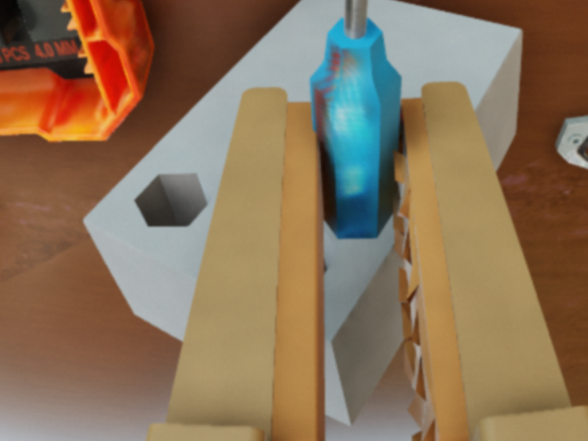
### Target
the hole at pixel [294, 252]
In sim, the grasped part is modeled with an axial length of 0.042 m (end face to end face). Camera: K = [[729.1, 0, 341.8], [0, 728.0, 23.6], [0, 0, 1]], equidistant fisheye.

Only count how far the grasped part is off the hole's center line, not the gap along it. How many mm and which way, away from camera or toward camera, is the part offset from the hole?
11.0 mm toward the camera.
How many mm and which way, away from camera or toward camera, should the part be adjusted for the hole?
11.0 mm away from the camera.
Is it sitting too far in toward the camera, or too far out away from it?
Too far in toward the camera
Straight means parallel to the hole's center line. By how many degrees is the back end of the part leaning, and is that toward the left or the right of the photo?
4°, toward the right.
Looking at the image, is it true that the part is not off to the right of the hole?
No
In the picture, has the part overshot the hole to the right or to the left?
It has overshot to the right.
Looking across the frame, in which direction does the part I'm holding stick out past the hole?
To the right.
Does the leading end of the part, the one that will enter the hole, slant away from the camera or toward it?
away
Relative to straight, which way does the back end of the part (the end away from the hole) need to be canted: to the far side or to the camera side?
Far side
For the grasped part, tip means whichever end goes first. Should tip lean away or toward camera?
toward
